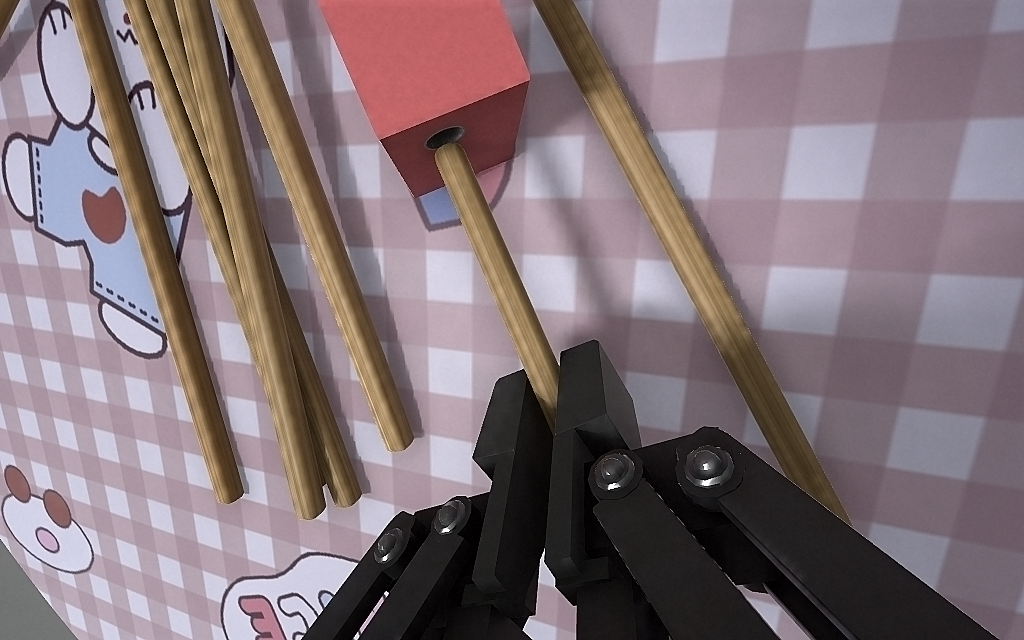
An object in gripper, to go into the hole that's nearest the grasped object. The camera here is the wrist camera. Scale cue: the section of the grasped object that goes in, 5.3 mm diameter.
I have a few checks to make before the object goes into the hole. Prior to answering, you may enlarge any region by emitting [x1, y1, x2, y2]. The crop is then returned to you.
[360, 90, 610, 340]
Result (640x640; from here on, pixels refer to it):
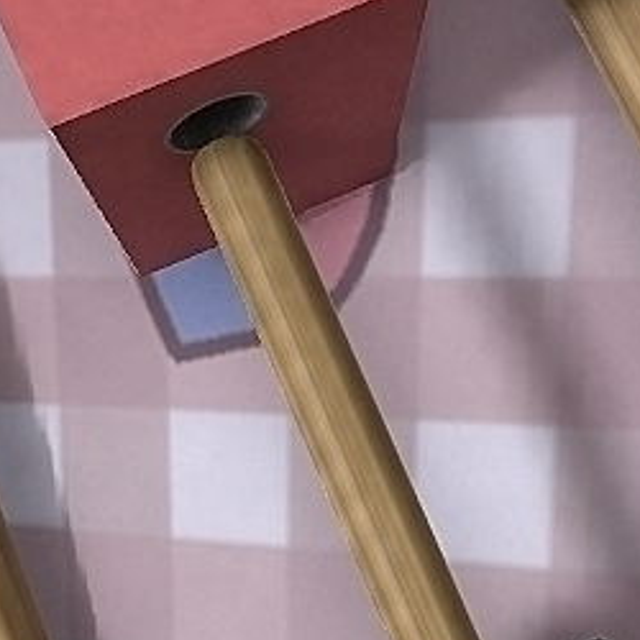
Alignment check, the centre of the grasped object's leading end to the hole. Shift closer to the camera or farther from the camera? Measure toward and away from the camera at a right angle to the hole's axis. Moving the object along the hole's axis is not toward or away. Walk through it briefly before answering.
Leading end at (221, 148), hole at (217, 123)
Gap along the axis ≈ 0.3 mm
Pushed straight in, it lands at (219, 144)
Its miss has a component of 19.9 px farther from the camera
Scale that way ≈ 5.97 px/mm
Offset = 19.9 / 5.97 = 3.3 mm
=> Closer
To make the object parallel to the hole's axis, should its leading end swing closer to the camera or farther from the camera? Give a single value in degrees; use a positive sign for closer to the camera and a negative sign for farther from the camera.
-1
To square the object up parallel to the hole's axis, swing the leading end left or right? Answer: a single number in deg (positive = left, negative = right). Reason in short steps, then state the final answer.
Leading end at (221, 148)
30 mm back along its center line: (404, 570)
If it were straight, that would be at (401, 571)
The difference has a component of 3.1 px right
At about 14.9 px/mm, that's 3.1 / 14.9 = 0.2 mm
Its tail end leans asin(0.2 / 30) = 0° that way
=> 0
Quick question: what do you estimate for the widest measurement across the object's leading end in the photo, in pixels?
79
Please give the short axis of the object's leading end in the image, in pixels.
28
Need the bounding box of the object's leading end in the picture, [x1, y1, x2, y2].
[184, 127, 257, 168]
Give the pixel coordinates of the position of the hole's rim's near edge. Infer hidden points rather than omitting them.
(209, 104)
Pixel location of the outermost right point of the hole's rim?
(265, 102)
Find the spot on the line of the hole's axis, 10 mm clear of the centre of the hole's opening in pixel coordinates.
(282, 274)
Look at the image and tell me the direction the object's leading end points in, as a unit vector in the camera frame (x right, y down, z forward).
[-0.40, -0.91, -0.08]
